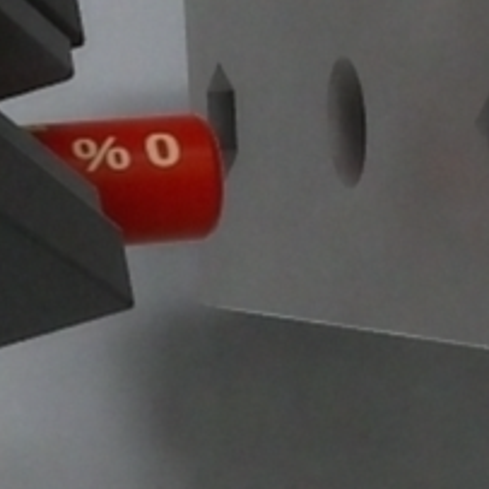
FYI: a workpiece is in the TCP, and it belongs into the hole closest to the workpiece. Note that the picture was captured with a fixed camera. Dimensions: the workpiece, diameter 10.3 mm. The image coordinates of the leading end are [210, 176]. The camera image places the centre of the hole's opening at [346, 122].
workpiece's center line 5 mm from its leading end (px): [150, 180]
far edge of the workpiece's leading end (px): [192, 176]
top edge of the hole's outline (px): [342, 55]
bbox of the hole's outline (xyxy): [326, 55, 366, 189]
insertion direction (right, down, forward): [0.95, -0.06, 0.32]
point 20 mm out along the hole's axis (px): [107, 136]
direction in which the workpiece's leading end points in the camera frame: [0.94, -0.07, 0.34]
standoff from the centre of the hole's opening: 12.3 mm
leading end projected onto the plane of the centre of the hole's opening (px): [356, 166]
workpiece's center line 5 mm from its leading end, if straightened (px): [149, 179]

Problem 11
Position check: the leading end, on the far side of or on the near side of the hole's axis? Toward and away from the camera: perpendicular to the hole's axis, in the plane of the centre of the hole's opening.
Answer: near side

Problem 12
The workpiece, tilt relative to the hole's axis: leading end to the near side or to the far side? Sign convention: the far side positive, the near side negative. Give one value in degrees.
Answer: 1.2

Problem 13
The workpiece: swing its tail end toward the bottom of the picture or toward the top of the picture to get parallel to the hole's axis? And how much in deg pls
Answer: up, 0.7°
